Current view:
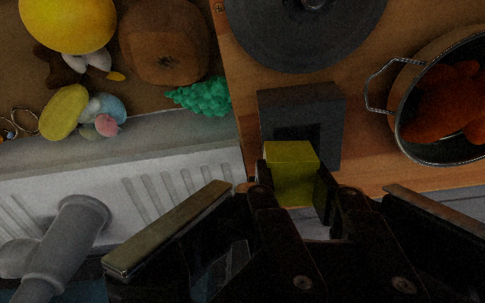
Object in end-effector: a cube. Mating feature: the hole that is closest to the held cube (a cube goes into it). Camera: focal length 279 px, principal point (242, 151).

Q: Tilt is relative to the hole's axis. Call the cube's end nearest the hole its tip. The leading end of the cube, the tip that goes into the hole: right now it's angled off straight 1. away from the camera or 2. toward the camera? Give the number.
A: 1

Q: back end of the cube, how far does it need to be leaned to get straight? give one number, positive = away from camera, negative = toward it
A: +8.6°

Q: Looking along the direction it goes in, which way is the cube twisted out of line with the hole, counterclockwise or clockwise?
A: It's twisted 7.1° clockwise out of line.

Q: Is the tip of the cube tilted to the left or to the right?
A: The tip is tilted to the left.

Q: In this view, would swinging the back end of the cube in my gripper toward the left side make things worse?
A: No

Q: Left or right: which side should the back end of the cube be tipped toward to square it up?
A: Left

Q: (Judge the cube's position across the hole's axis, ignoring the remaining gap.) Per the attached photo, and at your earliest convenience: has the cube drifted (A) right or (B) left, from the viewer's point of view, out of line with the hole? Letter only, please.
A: B

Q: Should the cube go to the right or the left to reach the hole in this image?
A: The right
